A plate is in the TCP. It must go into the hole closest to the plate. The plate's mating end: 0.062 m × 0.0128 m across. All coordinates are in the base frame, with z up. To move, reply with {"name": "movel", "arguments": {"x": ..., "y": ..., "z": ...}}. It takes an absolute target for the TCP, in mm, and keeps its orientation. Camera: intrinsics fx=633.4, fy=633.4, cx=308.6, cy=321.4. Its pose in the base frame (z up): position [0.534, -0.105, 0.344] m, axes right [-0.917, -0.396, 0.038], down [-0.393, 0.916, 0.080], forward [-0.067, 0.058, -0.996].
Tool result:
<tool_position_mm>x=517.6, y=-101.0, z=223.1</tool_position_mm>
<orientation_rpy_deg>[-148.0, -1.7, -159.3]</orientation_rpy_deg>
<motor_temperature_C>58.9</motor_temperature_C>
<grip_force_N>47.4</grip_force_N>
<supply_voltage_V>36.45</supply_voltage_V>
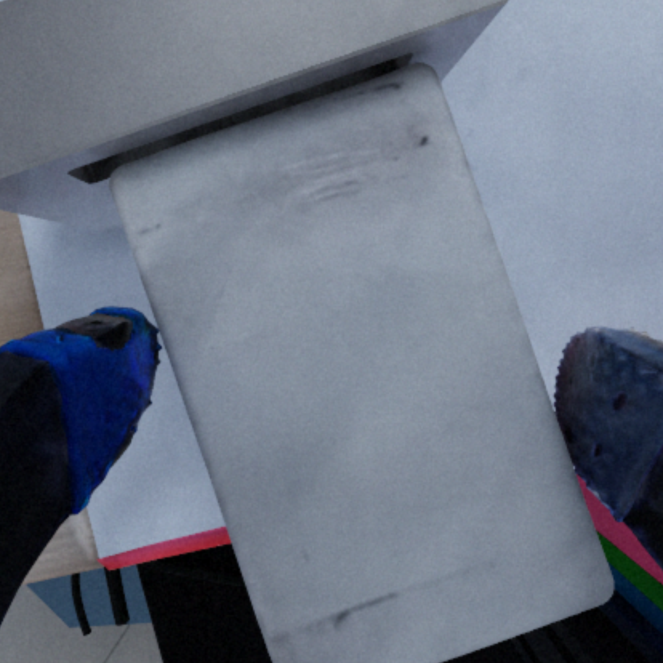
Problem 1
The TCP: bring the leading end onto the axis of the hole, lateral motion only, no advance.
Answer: {"name": "movel", "arguments": {"x": 521.1, "y": -97.8, "z": 223.2}}

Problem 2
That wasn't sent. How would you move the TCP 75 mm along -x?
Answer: {"name": "movel", "arguments": {"x": 442.6, "y": -101.0, "z": 223.1}}
